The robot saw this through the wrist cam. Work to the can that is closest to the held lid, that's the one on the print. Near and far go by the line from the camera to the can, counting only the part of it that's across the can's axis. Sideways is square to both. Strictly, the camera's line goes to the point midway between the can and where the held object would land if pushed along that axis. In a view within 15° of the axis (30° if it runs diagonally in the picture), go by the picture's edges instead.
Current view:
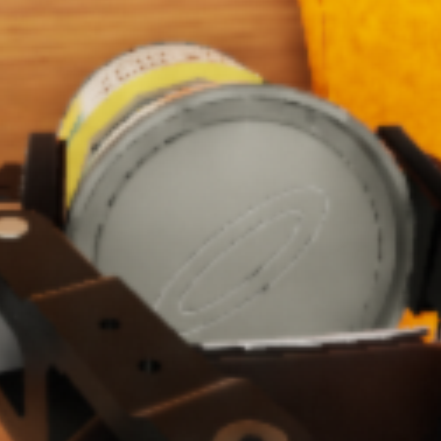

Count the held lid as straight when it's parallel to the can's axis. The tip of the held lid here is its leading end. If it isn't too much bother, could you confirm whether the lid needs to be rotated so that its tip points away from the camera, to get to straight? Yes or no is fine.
No
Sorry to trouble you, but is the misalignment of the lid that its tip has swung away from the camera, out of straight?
Yes
